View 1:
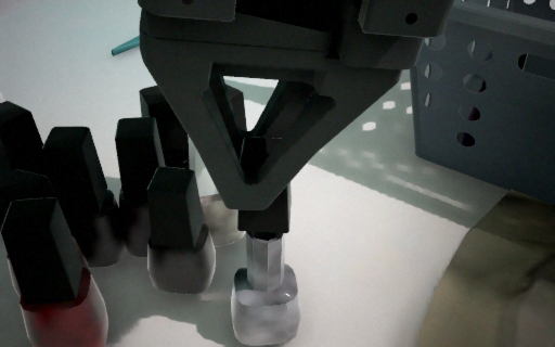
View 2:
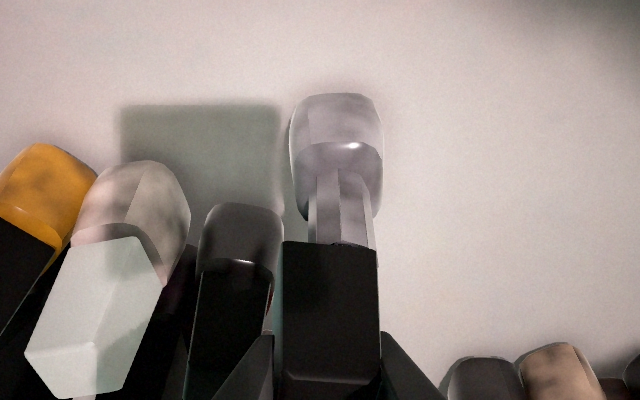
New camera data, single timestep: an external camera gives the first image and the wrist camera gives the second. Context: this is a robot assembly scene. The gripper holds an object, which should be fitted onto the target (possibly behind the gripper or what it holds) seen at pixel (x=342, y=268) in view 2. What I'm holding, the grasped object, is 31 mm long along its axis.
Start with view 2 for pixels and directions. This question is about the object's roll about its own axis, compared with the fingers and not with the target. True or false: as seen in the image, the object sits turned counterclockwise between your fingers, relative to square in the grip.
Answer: False
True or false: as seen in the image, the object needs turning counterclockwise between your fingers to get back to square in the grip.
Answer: True
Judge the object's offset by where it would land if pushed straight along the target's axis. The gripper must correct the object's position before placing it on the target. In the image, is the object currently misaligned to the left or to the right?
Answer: To the left
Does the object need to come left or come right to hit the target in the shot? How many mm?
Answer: Right, 4 mm
